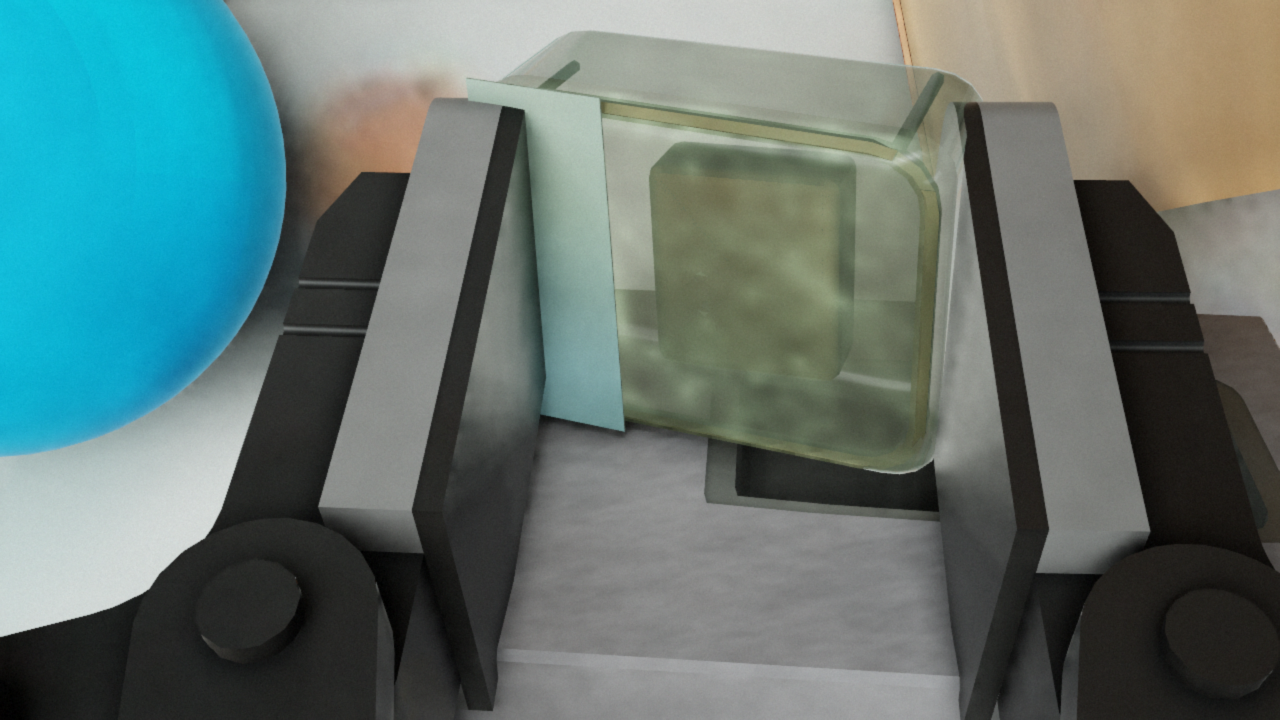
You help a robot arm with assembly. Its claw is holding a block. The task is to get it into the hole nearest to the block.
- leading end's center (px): (728, 413)
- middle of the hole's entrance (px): (986, 439)
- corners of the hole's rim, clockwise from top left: (740, 359), (1207, 381), (1279, 534), (734, 505)
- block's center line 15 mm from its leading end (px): (728, 246)
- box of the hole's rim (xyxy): [734, 359, 1279, 534]
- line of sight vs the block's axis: 55 degrees
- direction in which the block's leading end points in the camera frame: [0.04, 0.84, 0.54]
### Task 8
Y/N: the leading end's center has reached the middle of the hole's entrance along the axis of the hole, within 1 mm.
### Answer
yes
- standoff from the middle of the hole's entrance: 0.8 mm
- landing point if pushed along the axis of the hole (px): (728, 421)
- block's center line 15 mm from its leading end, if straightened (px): (735, 245)
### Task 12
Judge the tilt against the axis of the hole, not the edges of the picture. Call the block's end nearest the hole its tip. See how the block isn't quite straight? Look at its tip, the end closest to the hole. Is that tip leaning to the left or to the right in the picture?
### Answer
Right
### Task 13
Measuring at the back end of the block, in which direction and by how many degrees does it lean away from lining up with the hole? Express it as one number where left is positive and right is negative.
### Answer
+2°
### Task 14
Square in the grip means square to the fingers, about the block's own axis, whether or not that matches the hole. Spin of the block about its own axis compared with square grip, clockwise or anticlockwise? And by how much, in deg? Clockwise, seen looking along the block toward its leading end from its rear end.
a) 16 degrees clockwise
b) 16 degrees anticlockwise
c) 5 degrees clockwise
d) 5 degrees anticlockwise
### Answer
a
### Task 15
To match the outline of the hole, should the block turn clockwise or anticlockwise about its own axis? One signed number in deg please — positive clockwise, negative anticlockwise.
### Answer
-16
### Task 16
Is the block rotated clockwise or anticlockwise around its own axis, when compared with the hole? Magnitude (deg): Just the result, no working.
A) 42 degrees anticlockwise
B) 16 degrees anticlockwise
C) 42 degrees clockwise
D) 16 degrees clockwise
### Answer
D
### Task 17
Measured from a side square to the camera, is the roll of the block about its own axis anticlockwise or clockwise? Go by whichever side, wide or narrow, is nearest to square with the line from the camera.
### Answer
clockwise
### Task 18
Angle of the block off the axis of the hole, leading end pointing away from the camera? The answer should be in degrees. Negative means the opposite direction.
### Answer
1
